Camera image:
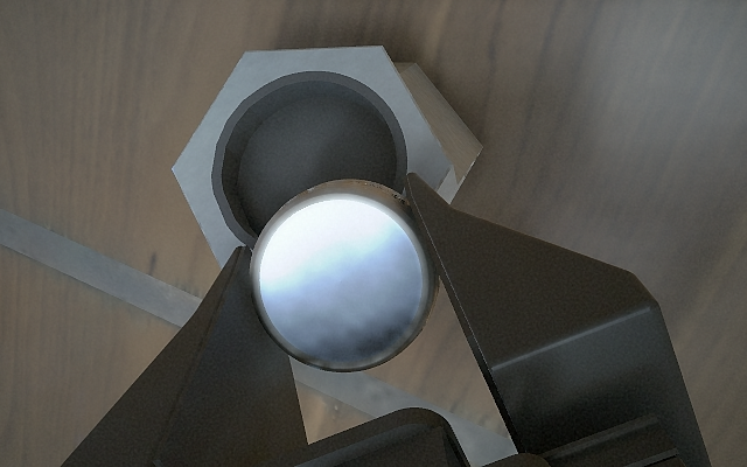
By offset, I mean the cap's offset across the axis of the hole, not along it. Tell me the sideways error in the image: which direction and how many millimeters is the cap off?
Right, 14 mm
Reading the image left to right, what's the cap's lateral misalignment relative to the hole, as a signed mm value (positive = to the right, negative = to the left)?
+14 mm
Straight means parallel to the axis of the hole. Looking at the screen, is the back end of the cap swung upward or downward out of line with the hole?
downward
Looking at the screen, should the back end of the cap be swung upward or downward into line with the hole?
upward
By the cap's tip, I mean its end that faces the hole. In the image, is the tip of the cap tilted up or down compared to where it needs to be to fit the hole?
up
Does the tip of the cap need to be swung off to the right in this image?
Yes.
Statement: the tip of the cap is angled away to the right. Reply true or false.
false
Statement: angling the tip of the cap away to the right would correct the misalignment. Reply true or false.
true
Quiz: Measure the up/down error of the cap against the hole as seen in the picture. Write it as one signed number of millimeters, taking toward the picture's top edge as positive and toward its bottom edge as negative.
-28 mm
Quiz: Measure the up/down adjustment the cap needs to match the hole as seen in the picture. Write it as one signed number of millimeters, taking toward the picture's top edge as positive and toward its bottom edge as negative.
+28 mm
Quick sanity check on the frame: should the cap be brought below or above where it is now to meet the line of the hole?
Above
